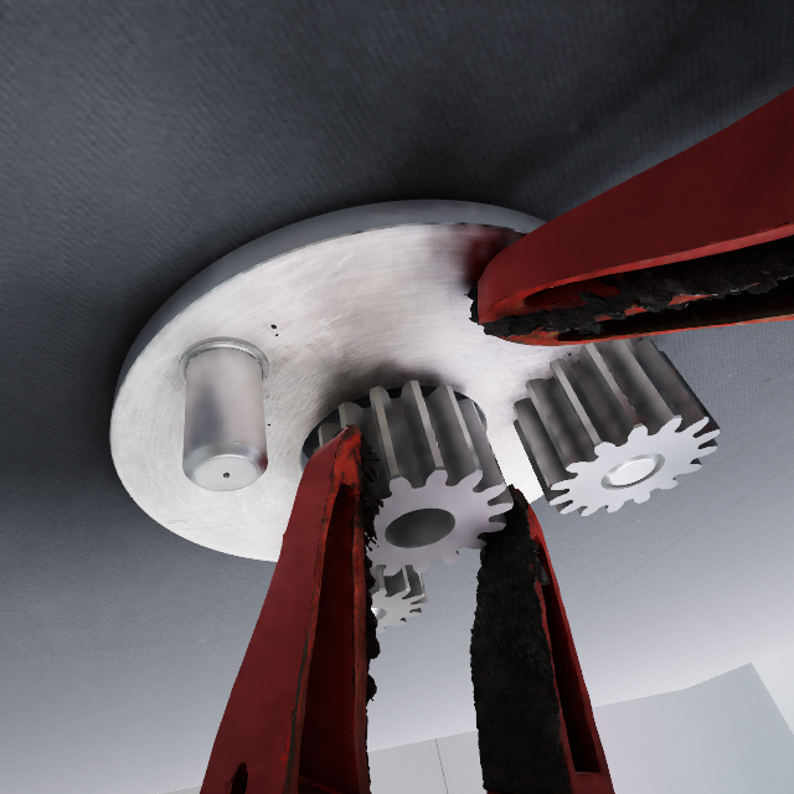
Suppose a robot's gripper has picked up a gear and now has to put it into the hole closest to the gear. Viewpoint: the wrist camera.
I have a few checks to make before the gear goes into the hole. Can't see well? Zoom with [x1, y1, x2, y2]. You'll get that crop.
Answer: [190, 230, 590, 630]
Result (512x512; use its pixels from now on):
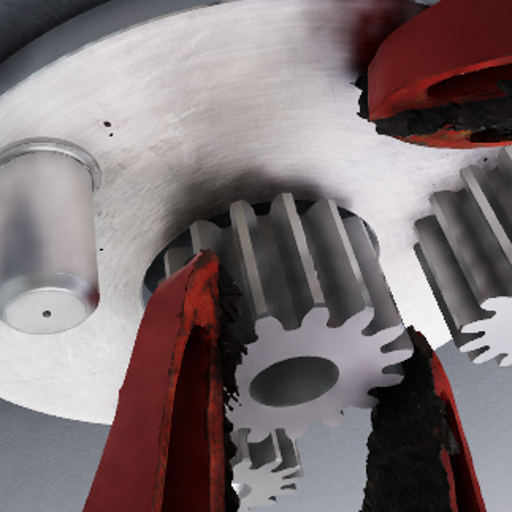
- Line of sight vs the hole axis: 56.9°
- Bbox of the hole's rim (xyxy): [142, 201, 376, 344]
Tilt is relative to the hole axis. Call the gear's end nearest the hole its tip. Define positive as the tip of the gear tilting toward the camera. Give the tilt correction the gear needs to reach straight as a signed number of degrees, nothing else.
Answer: 5.0
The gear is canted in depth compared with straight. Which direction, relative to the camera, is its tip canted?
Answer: Away from the camera
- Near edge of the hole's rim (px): x=243, y=207
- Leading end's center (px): x=266, y=270
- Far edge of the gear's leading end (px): x=281, y=330
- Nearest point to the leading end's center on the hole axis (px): x=267, y=298
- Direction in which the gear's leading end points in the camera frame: [-0.19, -0.70, 0.69]
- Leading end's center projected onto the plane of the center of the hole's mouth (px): x=262, y=253
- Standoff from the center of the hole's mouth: 4 mm
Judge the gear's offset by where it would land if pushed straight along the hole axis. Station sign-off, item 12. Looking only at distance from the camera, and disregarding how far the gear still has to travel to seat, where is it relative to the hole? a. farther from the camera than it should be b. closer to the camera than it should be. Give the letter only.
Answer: b
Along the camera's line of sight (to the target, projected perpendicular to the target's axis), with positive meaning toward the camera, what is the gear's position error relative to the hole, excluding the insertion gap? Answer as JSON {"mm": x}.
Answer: {"mm": 10}
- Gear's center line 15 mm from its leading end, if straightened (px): x=284, y=336
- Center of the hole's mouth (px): x=262, y=281
